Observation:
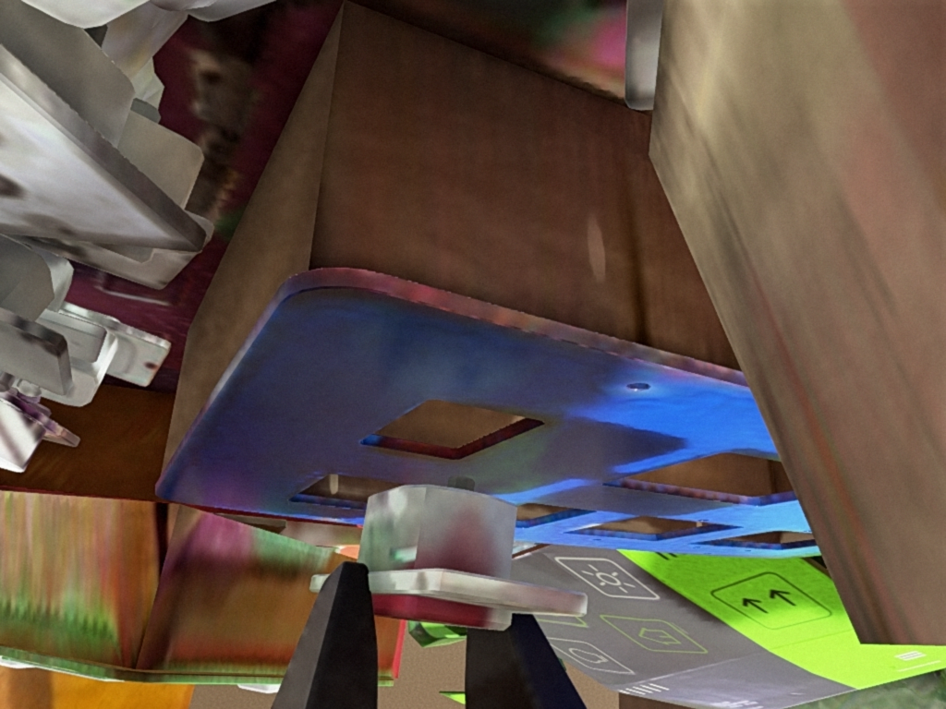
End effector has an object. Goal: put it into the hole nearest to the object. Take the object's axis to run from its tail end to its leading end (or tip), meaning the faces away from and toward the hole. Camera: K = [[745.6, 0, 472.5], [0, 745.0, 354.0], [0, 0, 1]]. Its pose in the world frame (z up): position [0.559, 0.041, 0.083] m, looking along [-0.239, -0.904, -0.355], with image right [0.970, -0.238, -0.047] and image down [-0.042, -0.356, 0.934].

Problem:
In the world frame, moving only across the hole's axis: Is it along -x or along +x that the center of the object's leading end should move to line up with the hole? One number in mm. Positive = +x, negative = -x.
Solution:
+0.4
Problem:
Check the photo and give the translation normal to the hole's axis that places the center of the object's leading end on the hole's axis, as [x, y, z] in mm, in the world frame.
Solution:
[0.4, 1.7, 0.0]
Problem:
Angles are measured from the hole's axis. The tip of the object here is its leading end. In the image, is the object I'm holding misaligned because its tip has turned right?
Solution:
Yes
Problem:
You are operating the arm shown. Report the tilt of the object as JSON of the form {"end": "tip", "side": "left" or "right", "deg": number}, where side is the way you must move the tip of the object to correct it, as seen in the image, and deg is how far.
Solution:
{"end": "tip", "side": "left", "deg": 4}
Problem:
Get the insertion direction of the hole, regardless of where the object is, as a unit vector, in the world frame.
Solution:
[0.00, 0.00, -1.00]
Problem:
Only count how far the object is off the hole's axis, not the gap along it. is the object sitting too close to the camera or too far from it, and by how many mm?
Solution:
too far from the camera, 1.7 mm
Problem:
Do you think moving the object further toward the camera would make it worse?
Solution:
No
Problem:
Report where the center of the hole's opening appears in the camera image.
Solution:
x=445, y=432
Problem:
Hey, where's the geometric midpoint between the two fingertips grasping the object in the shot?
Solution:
x=435, y=580
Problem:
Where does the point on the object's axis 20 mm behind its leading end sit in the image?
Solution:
x=425, y=609
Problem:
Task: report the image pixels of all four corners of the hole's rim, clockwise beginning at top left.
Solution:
x=356, y=442, x=430, y=398, x=547, y=421, x=456, y=458
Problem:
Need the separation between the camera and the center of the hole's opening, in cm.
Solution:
12.7 cm
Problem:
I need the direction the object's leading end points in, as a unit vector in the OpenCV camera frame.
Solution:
[0.12, -0.93, 0.36]
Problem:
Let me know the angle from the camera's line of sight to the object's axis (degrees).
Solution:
79 deg
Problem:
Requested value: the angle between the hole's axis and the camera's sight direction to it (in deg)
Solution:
75 deg
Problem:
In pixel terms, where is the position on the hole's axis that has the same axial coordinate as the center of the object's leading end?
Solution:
x=442, y=481
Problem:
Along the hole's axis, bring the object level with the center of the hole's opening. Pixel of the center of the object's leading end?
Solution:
x=445, y=435
